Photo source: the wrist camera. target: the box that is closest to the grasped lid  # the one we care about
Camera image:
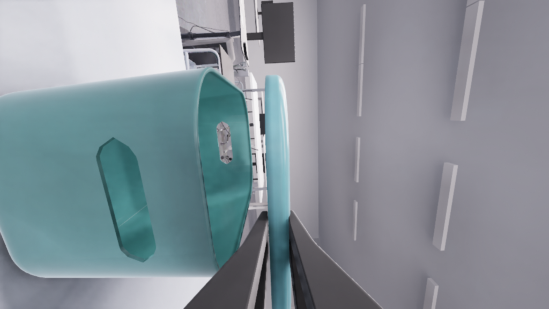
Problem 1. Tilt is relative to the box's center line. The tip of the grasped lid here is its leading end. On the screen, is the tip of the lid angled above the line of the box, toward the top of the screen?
Yes
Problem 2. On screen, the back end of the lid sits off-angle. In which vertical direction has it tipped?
Down
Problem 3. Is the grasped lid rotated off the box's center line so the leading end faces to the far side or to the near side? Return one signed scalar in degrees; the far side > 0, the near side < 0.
1
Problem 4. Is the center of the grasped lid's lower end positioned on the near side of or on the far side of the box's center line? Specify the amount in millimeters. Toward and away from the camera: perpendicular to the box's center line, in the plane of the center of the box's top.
Hard to tell from this view: probably between 16 mm to the near side and 13 mm to the far side. I'd look again from closer, or from another side.
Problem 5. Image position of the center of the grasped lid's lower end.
[271, 169]
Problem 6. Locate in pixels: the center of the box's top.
[239, 155]
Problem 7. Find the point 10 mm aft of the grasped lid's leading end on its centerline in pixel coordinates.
[280, 168]
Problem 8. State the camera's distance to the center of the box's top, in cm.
23.5 cm
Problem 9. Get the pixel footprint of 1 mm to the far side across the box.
0.1
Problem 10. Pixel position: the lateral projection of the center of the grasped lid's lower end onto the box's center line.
[271, 153]
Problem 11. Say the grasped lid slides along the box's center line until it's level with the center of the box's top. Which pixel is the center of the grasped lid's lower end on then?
[239, 171]
